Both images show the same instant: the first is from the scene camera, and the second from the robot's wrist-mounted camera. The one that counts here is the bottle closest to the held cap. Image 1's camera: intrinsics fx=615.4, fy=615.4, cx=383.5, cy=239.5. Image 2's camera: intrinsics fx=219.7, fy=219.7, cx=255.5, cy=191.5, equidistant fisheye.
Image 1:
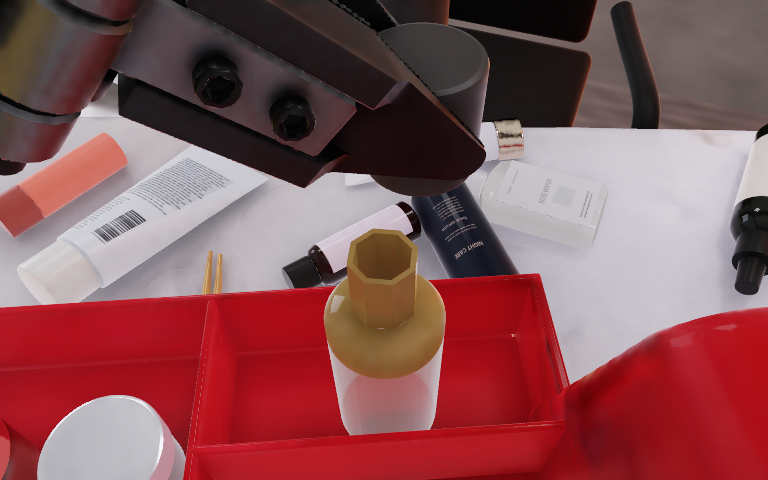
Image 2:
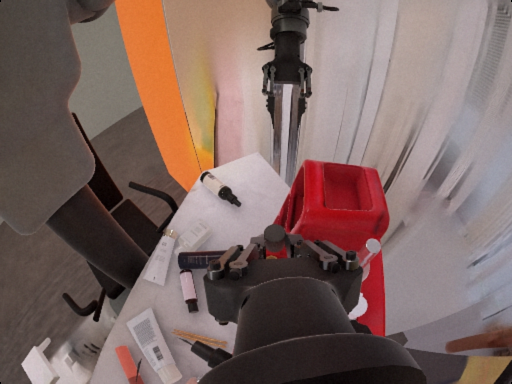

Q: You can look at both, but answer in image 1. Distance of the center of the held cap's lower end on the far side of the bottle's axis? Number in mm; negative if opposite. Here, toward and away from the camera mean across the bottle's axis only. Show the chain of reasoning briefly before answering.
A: Image 1: bottom at (418, 158), bottle at (382, 255)
Image 2: bottom at (274, 243), bottle at (271, 262)
Let g be the gap along the axis, d the offset away from image 1's camera, and s the offset to the right in image 1
s ≈ 7.9 mm
In image 1 it looks 18.6 mm out along the axis: 0.61 g + 0.8 d - 0.04 s = 18.6
In image 2 it looks 2.7 mm across the axis (right is positive): -0.98 d + 0.2 s = 2.7
Solving: g = 32.5 mm, d = -1.1 mm
Answer: -1.1
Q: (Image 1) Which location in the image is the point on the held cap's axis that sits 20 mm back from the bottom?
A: (423, 70)
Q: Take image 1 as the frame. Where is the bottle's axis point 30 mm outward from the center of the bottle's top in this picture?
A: (378, 164)
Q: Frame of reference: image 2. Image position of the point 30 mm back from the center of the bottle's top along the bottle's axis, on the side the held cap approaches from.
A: (271, 251)
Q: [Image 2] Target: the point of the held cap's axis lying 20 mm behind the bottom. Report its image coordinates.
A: (274, 234)
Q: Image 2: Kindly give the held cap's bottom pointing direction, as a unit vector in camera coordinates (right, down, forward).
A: [0.06, 0.67, 0.74]
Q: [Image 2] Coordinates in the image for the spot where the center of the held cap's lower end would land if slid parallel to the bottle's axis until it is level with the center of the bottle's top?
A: (273, 256)
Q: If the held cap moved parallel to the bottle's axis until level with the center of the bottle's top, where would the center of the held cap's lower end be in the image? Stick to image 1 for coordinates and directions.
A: (415, 259)
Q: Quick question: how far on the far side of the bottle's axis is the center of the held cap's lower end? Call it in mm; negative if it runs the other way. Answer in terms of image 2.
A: 7.5
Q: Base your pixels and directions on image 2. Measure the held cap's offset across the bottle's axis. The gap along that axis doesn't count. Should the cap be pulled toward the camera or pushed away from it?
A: pulled
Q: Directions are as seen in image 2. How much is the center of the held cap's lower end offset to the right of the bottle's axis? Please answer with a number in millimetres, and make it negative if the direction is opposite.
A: 2.6
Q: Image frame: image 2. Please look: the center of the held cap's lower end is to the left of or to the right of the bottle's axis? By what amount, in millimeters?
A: Right, 2.6 mm
